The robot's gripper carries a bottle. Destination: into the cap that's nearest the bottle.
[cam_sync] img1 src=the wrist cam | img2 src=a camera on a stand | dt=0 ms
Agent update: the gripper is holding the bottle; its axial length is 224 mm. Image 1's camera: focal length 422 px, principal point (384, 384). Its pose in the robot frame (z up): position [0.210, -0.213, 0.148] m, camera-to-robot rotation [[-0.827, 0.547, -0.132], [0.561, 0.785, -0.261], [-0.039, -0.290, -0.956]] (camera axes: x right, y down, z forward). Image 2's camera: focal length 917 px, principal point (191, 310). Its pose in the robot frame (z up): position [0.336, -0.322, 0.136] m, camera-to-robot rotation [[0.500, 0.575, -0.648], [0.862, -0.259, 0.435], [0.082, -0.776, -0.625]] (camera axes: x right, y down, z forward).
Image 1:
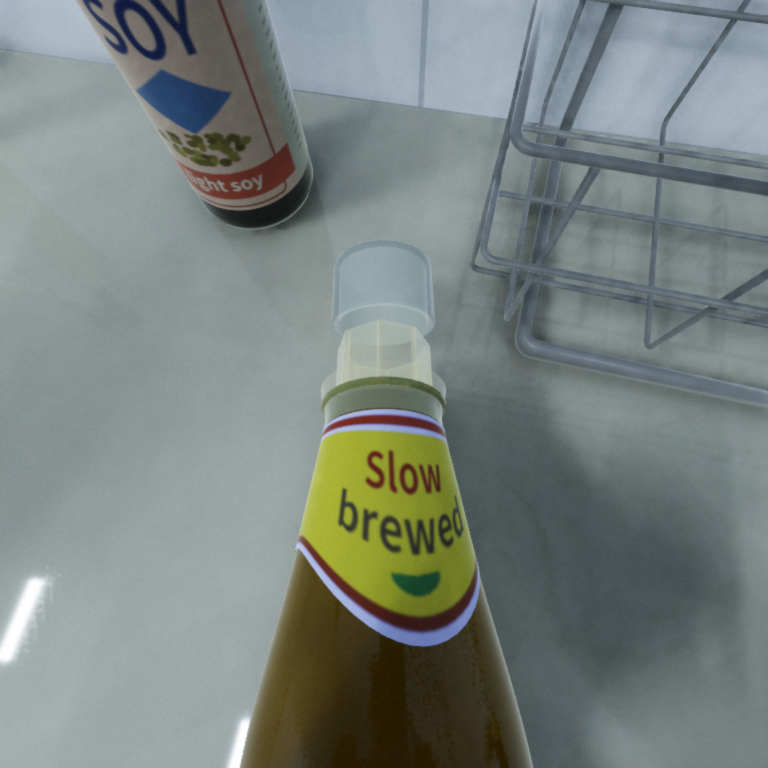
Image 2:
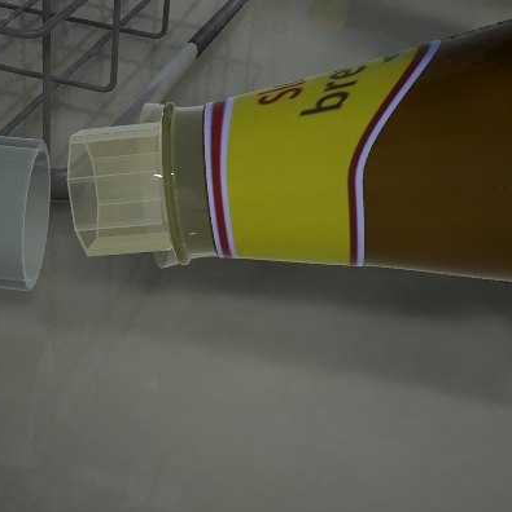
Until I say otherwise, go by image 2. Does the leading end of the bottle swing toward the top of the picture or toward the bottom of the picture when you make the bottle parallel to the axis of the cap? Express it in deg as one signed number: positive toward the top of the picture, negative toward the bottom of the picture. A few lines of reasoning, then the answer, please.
Leading end at (83, 192)
50 mm back along its center line: (328, 170)
If it were straight, that would be at (325, 217)
The difference has a component of 46.3 px toward the top of the picture
At about 4.97 px/mm, that's 46.3 / 4.97 = 9.3 mm
Its tail end leans asin(9.3 / 50) = 11° that way, so its leading end points toward the bottom of the picture
Answer: 11
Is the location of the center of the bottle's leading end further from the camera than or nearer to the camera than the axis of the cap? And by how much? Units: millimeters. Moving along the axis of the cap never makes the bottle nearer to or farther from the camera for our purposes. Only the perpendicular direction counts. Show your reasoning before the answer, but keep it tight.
Image 2: leading end at (83, 192), cap at (37, 216)
Image 1: leading end at (383, 347), cap at (383, 326)
Let g be the gap along the axis, d the offset away from image 2's camera, and s the offset downward in image 2
s ≈ -5.9 mm
In image 2 it looks 9.1 mm out along the axis: 0.99 g + 0.17 d = 9.1
In image 1 it looks 0.0 mm across the axis (right is positive): 0.86 d - 0.51 s = 0.0
Solving: g = 9.8 mm, d = -3.5 mm
Answer: 3.5 mm nearer
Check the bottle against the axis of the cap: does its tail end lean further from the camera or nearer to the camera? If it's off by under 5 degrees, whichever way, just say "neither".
Nearer
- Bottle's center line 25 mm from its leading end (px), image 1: (383, 427)
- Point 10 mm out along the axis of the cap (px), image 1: (383, 356)
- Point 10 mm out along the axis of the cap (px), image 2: (84, 221)
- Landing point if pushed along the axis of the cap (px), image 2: (36, 188)
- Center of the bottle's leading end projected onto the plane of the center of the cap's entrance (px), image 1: (383, 316)
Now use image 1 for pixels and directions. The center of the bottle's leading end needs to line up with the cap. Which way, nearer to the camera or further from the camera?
Further
